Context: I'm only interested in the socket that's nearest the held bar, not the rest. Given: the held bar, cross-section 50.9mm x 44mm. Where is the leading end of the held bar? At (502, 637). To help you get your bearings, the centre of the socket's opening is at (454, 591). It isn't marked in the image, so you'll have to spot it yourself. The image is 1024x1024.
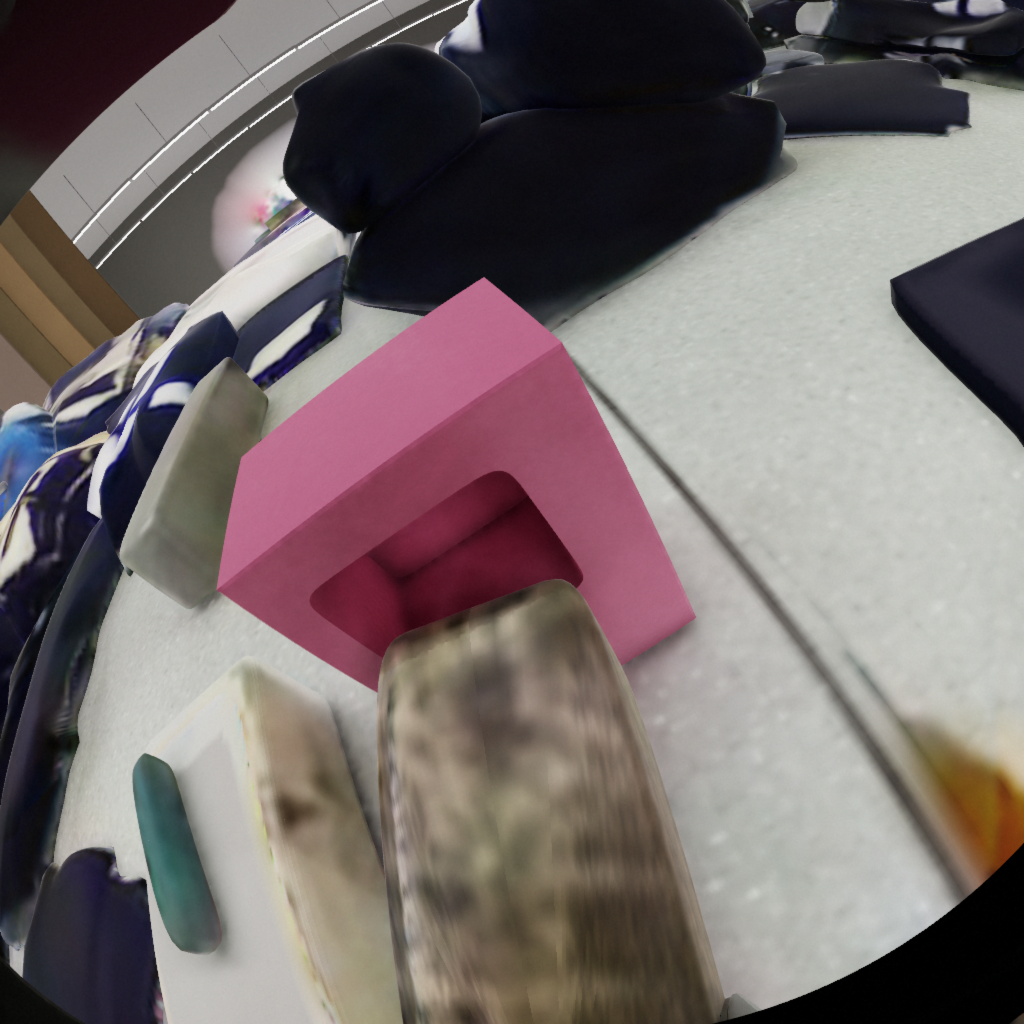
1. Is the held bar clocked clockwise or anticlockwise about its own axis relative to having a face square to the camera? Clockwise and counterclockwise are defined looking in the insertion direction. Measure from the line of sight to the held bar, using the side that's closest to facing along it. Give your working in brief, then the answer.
Across its leading end, its midline runs from (428, 663) to (581, 608)
Square to the camera, that would run from (419, 651) to (584, 621)
So it's rolled about 18° anticlockwise
So: Anticlockwise
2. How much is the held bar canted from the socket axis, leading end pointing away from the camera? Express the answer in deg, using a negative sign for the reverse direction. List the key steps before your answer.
If it were straight, the held bar would be seen about 53° from end-on
It's seen about 58° from end-on
Its back end leans 58 - 53 = 5° further from the camera, so its leading end points nearer to the camera
So: -5
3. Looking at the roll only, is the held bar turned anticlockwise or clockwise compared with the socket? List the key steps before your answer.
Across its leading end, its midline runs from (428, 663) to (581, 608)
Matched to the socket, that would run from (432, 665) to (578, 604)
So it's rolled about 5° clockwise
So: Clockwise
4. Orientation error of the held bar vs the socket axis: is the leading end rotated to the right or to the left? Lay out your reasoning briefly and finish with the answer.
Leading end at (502, 637)
50 mm back along its center line: (541, 838)
If it were straight, that would be at (577, 824)
The difference has a component of 39.0 px to the left
At about 5.08 px/mm, that's 39.0 / 5.08 = 7.7 mm
Its back end leans asin(7.7 / 50) = 9° that way, so its leading end points to the right
So: Right
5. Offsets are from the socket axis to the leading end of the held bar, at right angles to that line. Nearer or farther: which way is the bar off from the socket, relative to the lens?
Farther
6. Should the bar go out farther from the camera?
No
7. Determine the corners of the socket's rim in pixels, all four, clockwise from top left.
(298, 600), (502, 460), (590, 581), (421, 683)
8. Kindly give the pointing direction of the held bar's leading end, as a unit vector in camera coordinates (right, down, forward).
[-0.16, -0.69, 0.70]
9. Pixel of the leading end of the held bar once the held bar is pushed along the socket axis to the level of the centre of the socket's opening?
(497, 626)
